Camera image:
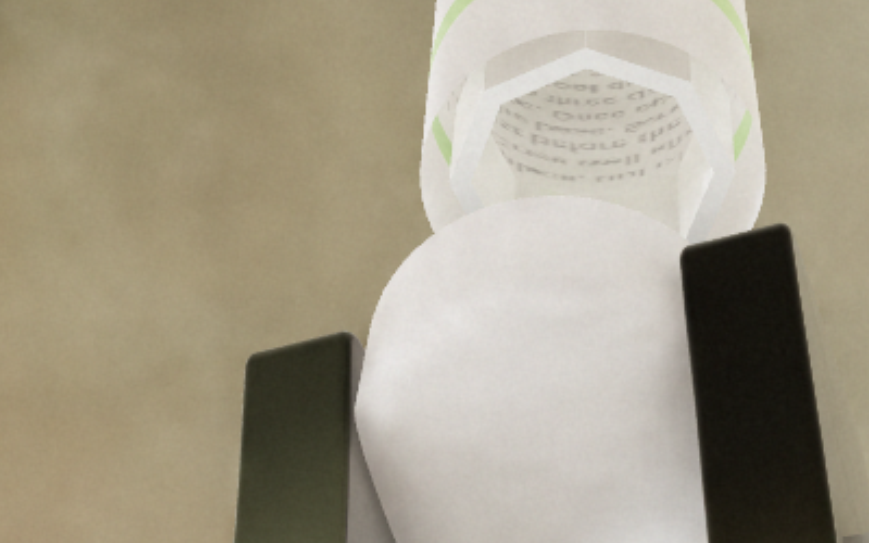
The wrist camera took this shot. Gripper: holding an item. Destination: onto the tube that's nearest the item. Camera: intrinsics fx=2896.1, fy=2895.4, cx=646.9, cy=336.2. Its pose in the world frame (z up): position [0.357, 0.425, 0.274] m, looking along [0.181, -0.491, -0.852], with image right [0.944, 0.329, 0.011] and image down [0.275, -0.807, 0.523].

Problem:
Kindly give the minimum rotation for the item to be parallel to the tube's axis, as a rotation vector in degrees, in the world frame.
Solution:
[5, 3, 0]
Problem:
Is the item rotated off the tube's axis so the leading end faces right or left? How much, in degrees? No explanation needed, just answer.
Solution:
right, 1.1°
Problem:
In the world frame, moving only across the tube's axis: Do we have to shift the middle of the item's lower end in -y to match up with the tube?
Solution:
no
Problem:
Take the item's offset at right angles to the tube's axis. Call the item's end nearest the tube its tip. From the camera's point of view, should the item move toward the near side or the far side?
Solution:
Toward the near side.
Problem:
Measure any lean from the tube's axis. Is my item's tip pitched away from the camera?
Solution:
Yes.
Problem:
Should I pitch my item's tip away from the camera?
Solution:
No.
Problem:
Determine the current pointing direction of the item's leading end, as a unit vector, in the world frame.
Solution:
[0.05, -0.08, -1.00]
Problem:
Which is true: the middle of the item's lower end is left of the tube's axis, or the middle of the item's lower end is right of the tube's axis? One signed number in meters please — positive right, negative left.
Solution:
-0.0021
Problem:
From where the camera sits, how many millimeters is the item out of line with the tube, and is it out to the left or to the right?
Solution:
2.1 mm, to the left
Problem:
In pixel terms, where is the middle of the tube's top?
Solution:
[592, 178]
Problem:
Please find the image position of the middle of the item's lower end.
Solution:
[557, 360]
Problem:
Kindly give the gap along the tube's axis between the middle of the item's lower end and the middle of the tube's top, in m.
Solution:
0.0150 m
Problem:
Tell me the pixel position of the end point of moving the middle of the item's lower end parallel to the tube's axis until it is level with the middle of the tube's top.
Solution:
[560, 246]
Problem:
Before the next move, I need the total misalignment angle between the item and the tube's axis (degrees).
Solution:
5.5°
